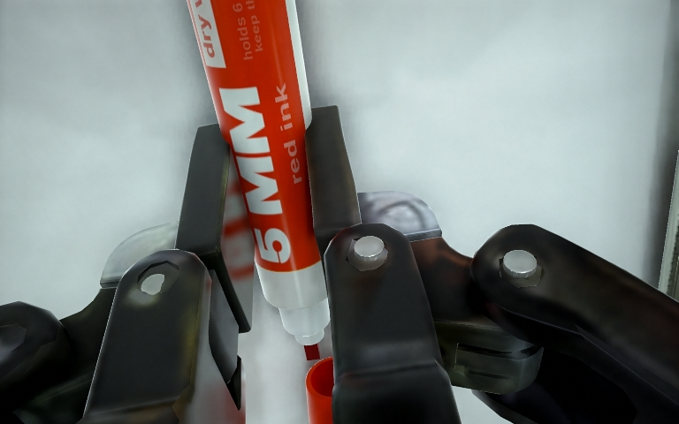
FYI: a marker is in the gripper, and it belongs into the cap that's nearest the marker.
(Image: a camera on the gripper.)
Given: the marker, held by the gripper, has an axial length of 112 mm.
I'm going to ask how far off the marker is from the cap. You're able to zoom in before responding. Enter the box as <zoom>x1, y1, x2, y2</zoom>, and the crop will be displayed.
<zoom>240, 224, 440, 424</zoom>
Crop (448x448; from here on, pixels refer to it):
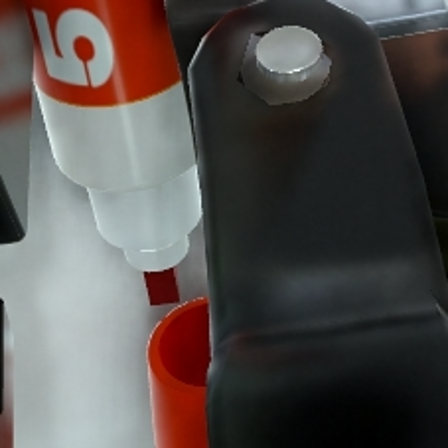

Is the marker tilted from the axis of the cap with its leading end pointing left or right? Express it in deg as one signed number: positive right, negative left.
0

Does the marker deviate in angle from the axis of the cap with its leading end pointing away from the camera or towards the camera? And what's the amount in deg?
Towards, 1°

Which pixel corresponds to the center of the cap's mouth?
(212, 343)

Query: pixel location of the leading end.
(165, 293)

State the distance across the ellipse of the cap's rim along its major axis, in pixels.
108 px

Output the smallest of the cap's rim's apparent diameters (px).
82 px

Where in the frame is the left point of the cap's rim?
(159, 354)

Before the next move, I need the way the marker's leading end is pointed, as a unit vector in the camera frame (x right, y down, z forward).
[0.12, 0.86, 0.50]

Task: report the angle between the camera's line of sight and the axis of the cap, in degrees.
43°

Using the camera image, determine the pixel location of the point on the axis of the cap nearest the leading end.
(202, 287)

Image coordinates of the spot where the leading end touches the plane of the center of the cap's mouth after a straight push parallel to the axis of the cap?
(176, 349)

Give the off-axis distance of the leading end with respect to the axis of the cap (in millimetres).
4.1 mm
